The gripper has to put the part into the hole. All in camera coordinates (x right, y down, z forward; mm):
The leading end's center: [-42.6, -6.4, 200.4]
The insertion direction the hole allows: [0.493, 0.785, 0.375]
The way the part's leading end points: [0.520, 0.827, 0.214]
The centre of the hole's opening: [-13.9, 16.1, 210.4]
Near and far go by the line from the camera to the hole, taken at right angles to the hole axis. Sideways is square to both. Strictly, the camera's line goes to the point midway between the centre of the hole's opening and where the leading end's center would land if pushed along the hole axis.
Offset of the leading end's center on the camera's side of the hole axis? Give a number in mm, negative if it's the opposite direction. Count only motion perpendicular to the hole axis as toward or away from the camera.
-5.2
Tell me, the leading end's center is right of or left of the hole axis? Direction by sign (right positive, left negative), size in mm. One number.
-11.6
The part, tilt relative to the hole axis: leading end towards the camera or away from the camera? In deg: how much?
Towards, 9.6°
